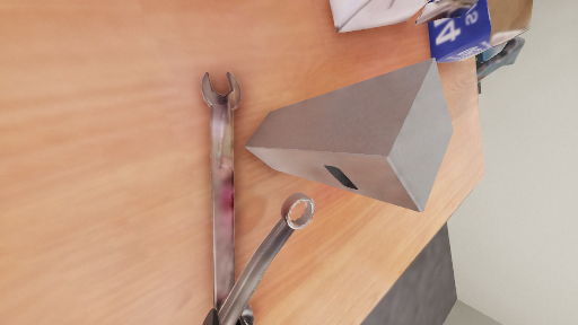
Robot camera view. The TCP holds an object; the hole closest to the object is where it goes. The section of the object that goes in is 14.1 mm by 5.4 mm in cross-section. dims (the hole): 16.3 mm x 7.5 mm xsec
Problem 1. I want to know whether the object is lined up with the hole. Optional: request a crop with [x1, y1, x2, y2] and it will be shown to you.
[200, 105, 420, 325]
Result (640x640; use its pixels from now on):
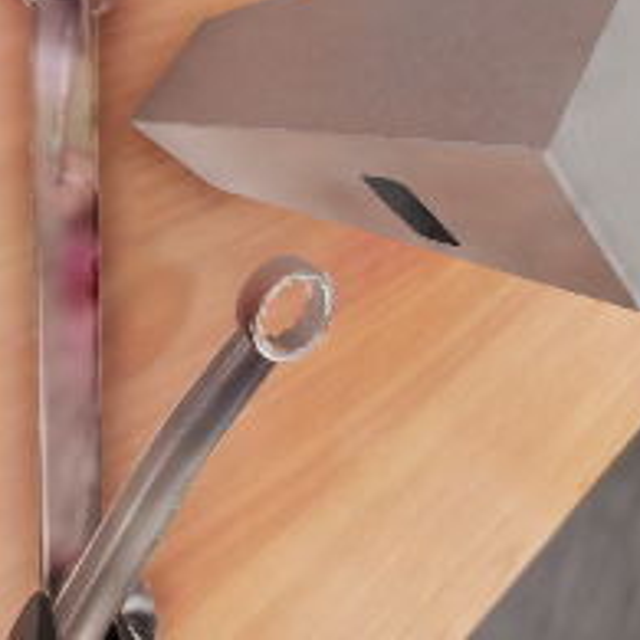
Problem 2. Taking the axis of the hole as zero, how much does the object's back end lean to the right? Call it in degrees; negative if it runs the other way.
-1
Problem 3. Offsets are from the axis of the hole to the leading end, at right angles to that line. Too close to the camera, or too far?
Too far.
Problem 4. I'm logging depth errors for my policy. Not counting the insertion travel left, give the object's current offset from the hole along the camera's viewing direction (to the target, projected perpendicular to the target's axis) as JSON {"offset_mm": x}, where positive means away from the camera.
{"offset_mm": 6}
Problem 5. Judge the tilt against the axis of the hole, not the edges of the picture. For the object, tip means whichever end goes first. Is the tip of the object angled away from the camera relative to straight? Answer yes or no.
no
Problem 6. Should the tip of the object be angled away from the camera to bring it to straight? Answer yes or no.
yes
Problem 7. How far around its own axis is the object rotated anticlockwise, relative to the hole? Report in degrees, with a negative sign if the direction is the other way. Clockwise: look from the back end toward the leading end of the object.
-2
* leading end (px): (313, 264)
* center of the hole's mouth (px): (411, 211)
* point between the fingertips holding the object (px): (64, 588)
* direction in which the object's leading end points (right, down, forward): [0.52, -0.84, 0.13]
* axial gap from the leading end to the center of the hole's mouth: 12 mm
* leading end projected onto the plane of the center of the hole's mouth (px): (352, 195)
